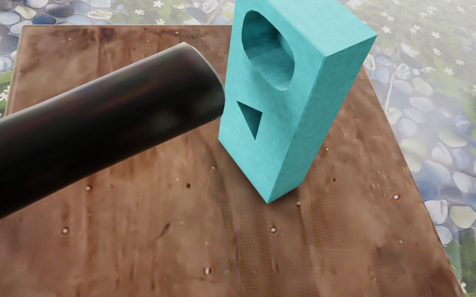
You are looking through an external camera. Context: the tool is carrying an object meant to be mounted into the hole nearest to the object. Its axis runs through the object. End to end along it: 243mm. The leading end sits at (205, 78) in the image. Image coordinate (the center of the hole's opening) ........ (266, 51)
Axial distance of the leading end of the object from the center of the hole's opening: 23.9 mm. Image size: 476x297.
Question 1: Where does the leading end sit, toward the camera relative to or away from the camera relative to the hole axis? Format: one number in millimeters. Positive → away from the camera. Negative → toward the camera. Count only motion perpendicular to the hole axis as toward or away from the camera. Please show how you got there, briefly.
Leading end at (205, 78), hole at (266, 51)
Gap along the axis ≈ 23.9 mm
Pushed straight in, it lands at (259, 57)
Its miss has a component of 8.3 px away from the camera
Scale that way ≈ 1.43 px/mm
Offset = 8.3 / 1.43 = 5.8 mm
Final answer: 5.8

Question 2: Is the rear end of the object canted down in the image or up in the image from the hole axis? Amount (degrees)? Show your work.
Leading end at (205, 78)
50 mm back along its center line: (68, 138)
If it were straight, that would be at (66, 133)
The difference has a component of 5.8 px down in the image
At about 3.32 px/mm, that's 5.8 / 3.32 = 1.7 mm
Its rear end leans asin(1.7 / 50) = 2° that way, so its leading end points up in the image
Final answer: 2° down
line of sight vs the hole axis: 57°
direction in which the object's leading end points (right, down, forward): [0.82, -0.44, 0.37]
